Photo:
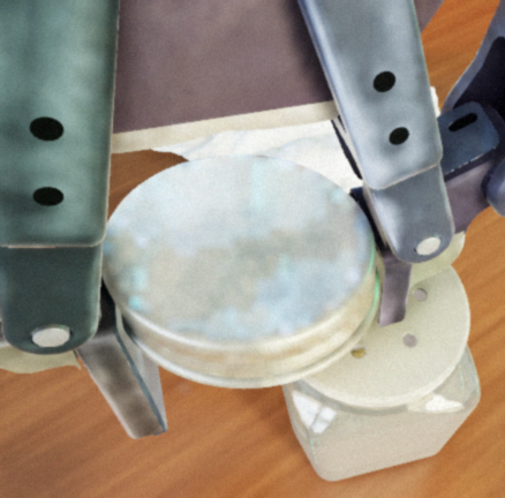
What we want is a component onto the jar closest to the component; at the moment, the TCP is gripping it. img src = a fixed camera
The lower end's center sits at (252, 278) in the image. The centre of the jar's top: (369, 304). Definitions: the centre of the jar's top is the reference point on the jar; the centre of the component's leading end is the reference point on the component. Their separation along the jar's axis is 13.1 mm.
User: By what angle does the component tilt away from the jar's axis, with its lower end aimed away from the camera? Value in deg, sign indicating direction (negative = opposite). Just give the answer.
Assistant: -13
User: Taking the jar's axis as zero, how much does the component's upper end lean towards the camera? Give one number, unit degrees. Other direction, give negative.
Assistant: -13
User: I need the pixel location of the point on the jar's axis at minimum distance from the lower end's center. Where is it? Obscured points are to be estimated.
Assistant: (371, 277)
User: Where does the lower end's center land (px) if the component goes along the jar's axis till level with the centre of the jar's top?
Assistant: (260, 306)
